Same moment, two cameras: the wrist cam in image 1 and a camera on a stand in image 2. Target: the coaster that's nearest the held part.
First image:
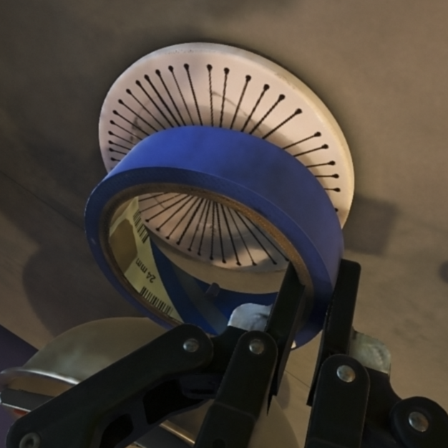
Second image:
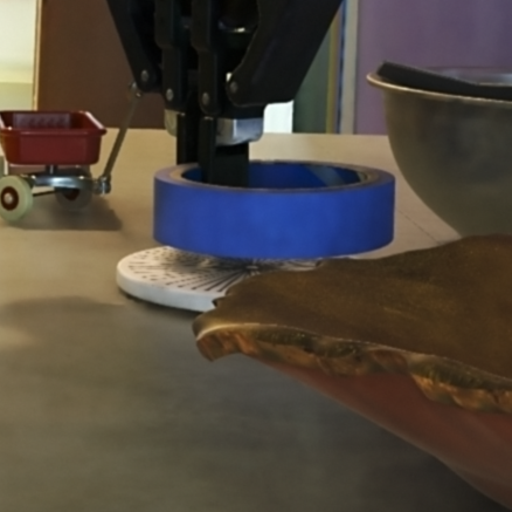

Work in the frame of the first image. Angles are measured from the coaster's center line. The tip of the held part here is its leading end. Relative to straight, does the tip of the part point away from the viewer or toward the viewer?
away
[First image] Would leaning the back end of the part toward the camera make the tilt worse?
Yes
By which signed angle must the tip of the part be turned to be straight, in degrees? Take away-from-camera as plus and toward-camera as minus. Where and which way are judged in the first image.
-1.7°
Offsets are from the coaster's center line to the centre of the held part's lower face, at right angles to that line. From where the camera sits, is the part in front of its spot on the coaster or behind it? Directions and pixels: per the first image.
behind
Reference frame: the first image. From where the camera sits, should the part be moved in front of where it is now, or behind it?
in front
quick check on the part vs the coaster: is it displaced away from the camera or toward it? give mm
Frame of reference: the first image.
away from the camera, 11.6 mm
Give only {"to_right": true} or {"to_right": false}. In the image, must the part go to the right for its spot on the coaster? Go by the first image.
{"to_right": false}
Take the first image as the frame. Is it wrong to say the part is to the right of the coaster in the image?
No
